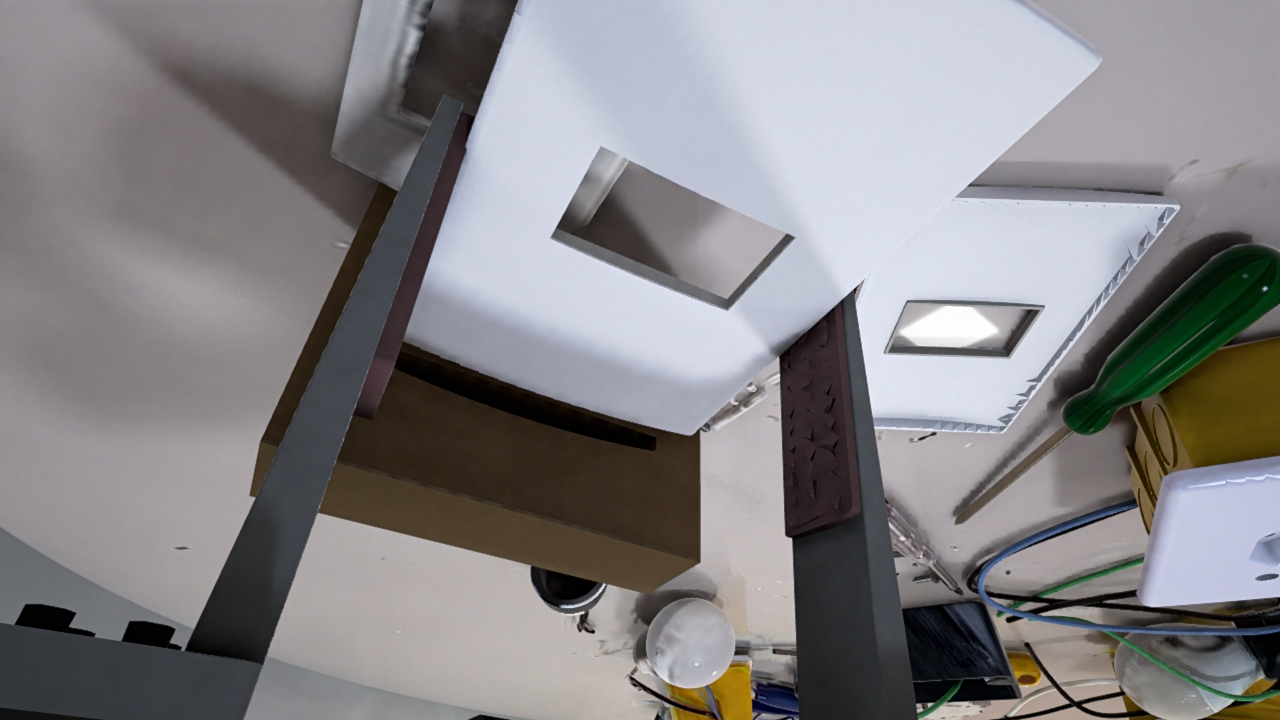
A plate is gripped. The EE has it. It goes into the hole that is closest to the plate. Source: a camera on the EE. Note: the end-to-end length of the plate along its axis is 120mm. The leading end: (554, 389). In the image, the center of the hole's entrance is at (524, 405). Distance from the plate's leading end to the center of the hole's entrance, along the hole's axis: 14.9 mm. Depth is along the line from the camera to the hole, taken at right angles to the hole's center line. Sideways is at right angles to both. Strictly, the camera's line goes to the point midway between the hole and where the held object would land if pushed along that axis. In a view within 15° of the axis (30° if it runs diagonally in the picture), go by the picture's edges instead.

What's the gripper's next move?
Move the plate 0.004 m left and 0.002 m away from the camera. Then guide it straight in.

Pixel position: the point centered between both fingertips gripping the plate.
(647, 231)

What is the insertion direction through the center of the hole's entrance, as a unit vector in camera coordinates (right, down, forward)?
[-0.48, 0.53, 0.70]

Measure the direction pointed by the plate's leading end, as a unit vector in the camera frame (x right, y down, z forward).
[-0.46, 0.54, 0.71]

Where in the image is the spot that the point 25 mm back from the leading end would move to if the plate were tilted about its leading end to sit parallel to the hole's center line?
(597, 334)

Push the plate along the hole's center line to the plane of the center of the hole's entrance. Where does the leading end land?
(532, 417)
